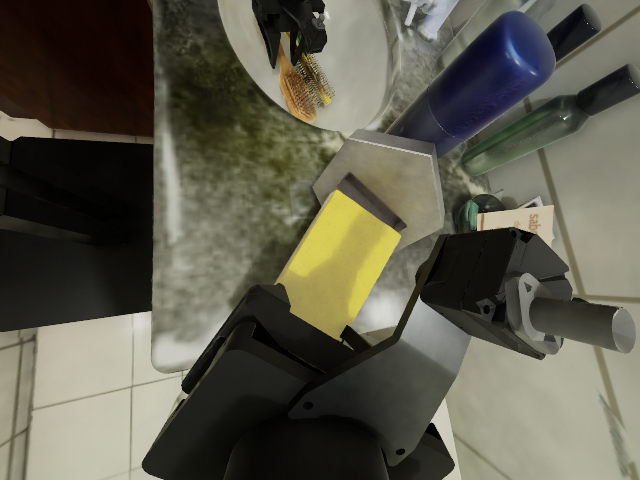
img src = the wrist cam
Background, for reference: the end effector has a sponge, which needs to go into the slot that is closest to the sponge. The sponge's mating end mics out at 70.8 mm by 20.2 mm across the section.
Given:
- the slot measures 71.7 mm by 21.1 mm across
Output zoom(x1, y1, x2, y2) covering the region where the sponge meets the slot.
zoom(210, 140, 480, 410)
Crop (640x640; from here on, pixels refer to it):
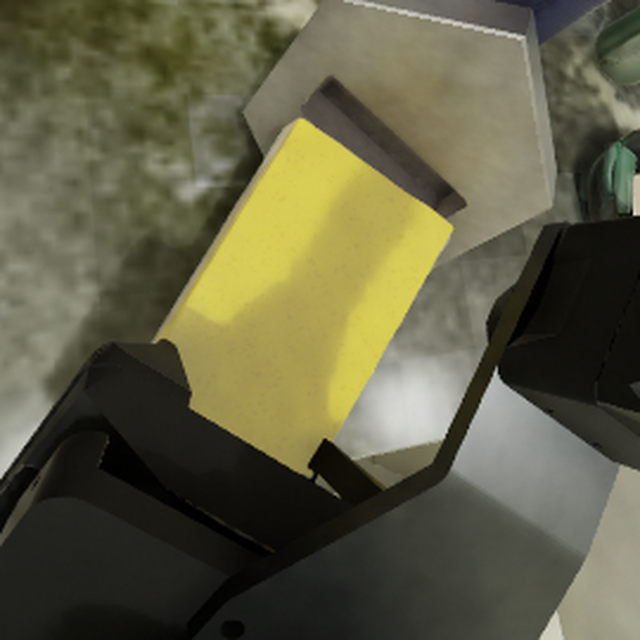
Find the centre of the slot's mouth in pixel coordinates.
[382, 155]
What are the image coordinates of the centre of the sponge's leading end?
[370, 174]
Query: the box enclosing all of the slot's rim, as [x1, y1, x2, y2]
[297, 72, 471, 229]
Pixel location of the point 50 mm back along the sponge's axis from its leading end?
[300, 291]
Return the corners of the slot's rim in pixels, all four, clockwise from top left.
[329, 72], [471, 203], [429, 229], [297, 110]
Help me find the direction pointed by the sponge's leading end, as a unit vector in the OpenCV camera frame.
[0.52, -0.85, 0.09]
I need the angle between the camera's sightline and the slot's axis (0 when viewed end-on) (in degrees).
35°
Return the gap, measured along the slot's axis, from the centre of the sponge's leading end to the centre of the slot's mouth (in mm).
13.4 mm
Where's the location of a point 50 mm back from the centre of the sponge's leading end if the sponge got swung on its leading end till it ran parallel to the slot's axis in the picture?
[320, 264]
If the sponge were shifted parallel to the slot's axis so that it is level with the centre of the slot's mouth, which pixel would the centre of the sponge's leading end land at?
[381, 155]
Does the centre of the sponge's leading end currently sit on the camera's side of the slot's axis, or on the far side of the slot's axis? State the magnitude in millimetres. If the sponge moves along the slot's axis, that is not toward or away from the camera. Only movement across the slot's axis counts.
0.0 mm
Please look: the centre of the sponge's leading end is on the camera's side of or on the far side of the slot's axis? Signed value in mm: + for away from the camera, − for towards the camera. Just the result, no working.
0.0
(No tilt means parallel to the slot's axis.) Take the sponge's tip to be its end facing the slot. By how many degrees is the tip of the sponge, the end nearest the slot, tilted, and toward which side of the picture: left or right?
2° to the right
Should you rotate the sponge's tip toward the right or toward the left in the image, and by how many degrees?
Toward the left, 2°
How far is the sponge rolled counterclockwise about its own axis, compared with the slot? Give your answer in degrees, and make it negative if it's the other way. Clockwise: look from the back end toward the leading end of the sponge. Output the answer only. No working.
-2
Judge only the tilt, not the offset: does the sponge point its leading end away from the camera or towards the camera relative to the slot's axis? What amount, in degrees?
Towards, 35°
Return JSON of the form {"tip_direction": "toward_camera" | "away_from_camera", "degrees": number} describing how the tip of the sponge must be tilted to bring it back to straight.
{"tip_direction": "away_from_camera", "degrees": 35}
